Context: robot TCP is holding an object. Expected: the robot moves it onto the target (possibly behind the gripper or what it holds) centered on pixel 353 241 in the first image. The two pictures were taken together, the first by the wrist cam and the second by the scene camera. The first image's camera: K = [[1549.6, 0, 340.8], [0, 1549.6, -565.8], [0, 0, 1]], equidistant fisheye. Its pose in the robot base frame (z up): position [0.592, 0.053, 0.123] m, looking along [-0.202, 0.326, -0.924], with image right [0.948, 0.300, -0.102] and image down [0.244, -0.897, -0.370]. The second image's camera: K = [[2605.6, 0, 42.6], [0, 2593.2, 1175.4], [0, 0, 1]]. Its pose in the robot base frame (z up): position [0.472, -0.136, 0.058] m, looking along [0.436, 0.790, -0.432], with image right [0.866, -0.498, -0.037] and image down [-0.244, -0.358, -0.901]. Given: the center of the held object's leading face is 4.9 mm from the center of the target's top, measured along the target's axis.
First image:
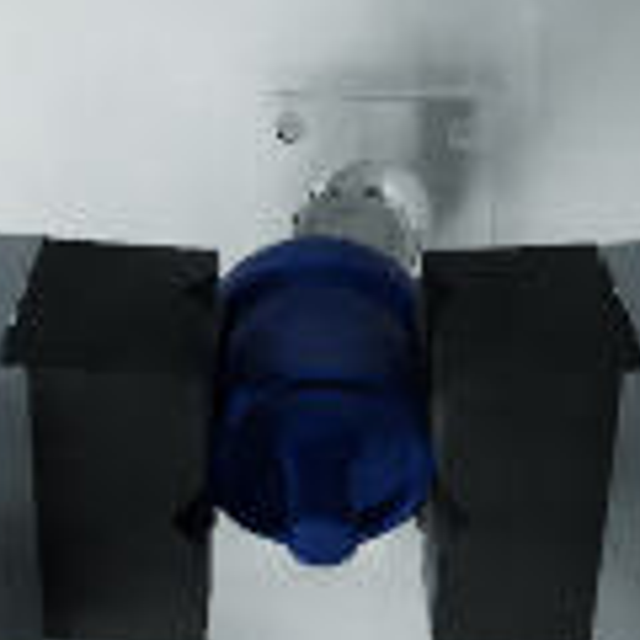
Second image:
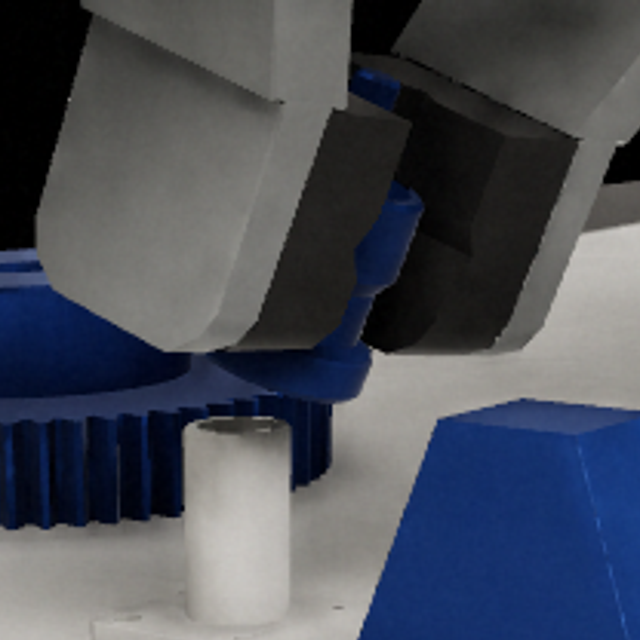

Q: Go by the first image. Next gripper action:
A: Tilt the object's rear end 7 deg to the left and 20 deg toward the top of the picture, pivoting on its leading end. Shift the object 2 mm to the right and 5 mm toward the top of the picture. Then guide it straight on.
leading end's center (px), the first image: [317, 328]
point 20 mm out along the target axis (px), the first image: [316, 293]
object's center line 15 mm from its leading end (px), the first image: [320, 469]
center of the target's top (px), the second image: [236, 424]
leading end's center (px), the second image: [273, 366]
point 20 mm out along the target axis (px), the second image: [235, 148]
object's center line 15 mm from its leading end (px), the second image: [345, 167]
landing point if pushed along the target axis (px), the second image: [273, 433]
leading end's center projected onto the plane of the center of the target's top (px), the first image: [326, 313]
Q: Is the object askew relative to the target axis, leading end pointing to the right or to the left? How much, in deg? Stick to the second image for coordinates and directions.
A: 20 deg left
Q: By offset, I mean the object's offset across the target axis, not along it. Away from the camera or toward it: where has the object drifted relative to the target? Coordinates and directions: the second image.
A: Toward it
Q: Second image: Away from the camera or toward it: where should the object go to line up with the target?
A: Away from it
